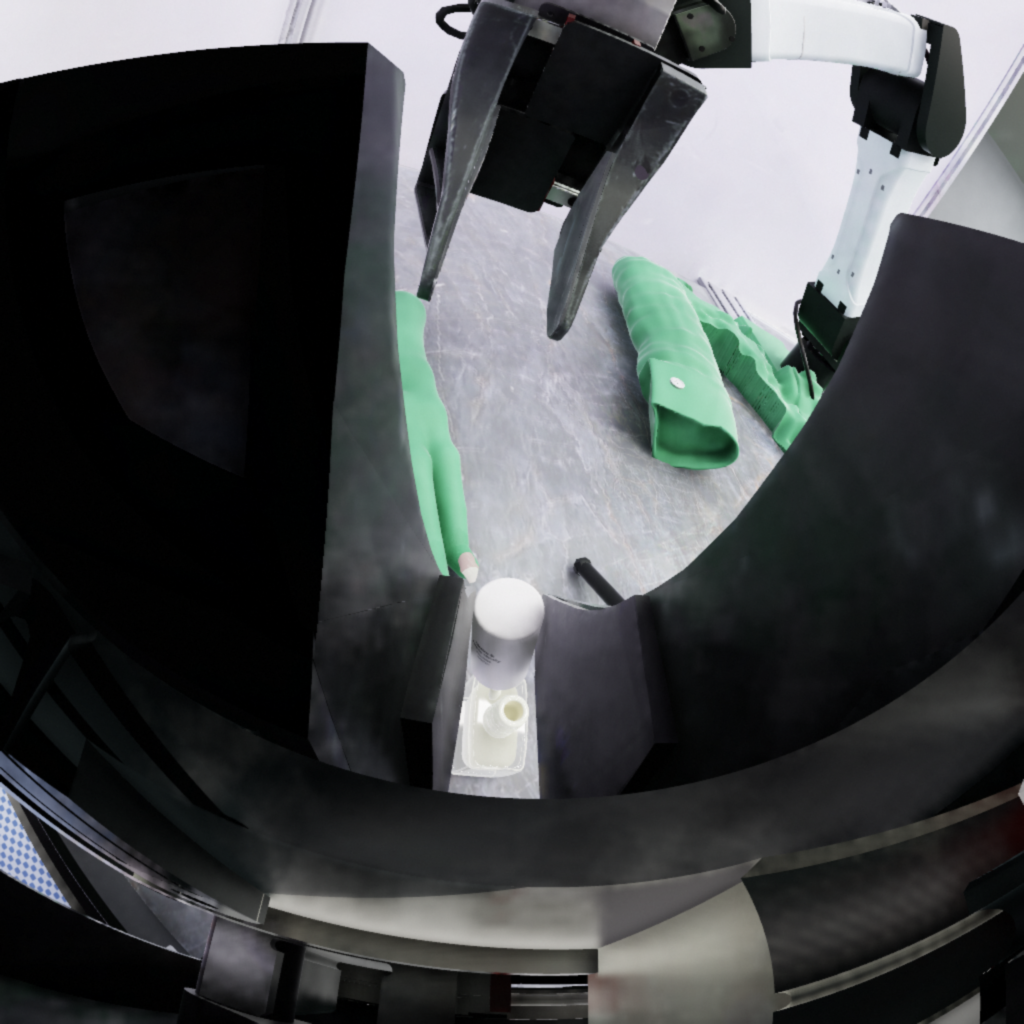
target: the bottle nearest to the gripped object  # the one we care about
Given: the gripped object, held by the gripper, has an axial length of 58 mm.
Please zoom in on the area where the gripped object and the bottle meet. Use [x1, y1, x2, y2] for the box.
[410, 610, 560, 760]
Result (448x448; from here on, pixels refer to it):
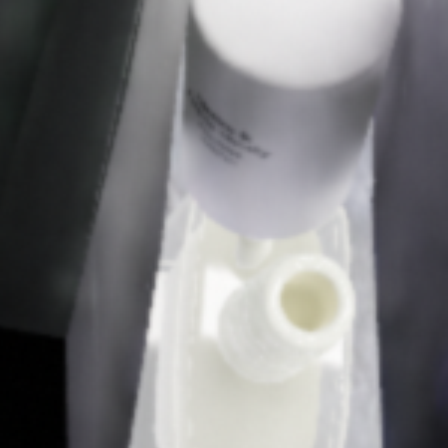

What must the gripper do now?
Swing the gripped object's rear end 16° right, pivoting on its leading end. Shift the gripped object 7 mm right and 3 mm down in the image. Then guide it straight in.

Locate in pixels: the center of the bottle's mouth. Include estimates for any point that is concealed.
[310, 300]

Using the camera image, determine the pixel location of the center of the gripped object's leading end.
[251, 259]

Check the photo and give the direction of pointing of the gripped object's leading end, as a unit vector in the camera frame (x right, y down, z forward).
[-0.09, 0.65, 0.76]

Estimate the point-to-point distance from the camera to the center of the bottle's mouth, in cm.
16.3 cm

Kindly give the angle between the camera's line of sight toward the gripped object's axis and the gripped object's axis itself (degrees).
20°

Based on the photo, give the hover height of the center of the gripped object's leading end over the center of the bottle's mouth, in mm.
2 mm

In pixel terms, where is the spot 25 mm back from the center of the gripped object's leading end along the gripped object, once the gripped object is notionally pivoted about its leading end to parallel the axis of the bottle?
[342, 182]

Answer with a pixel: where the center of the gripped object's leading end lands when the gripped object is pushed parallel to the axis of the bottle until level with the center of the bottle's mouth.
[246, 263]

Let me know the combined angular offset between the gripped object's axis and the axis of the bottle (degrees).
16°
